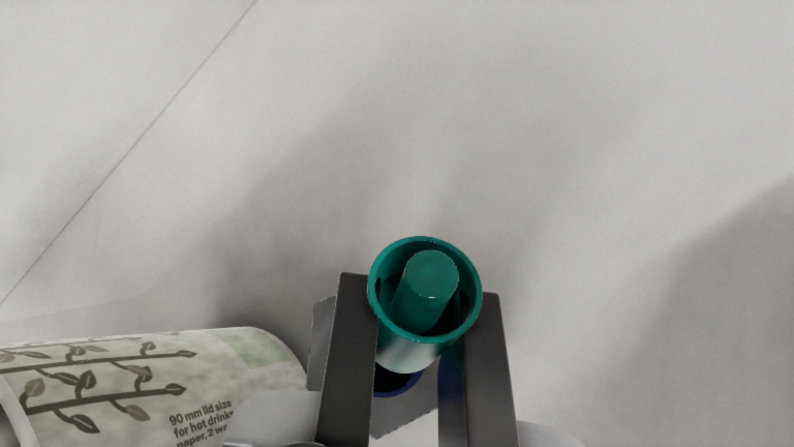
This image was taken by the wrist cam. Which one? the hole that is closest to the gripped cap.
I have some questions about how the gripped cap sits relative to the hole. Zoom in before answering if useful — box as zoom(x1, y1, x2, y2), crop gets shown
zoom(300, 190, 520, 410)
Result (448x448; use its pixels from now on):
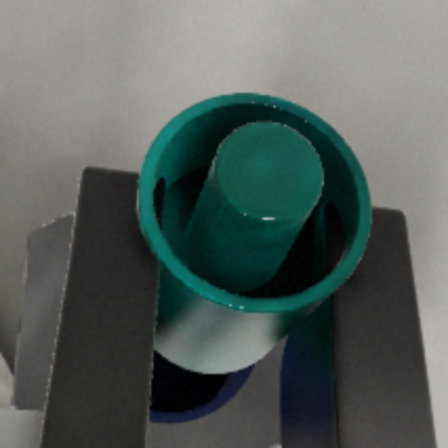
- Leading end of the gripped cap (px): [209, 295]
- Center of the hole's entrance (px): [169, 328]
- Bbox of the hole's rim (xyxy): [87, 247, 250, 412]
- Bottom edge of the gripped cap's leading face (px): [212, 376]
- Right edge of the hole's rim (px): [250, 329]
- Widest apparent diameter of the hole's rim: 166 px
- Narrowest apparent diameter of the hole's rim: 162 px
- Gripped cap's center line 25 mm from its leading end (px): [262, 185]
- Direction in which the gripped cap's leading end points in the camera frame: [-0.16, 0.48, 0.86]

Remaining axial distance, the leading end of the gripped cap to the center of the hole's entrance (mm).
Hard to tell when looking along the axis: probably 27 to 45 mm. A look from the side would help.
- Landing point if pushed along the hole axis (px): [185, 332]

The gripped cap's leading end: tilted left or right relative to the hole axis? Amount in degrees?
Left, 5 degrees

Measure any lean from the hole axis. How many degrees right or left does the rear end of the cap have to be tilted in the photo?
5° left.

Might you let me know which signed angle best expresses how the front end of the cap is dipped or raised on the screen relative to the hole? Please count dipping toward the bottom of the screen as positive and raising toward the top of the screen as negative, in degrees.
+13°

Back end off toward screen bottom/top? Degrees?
Toward screen top, 13°
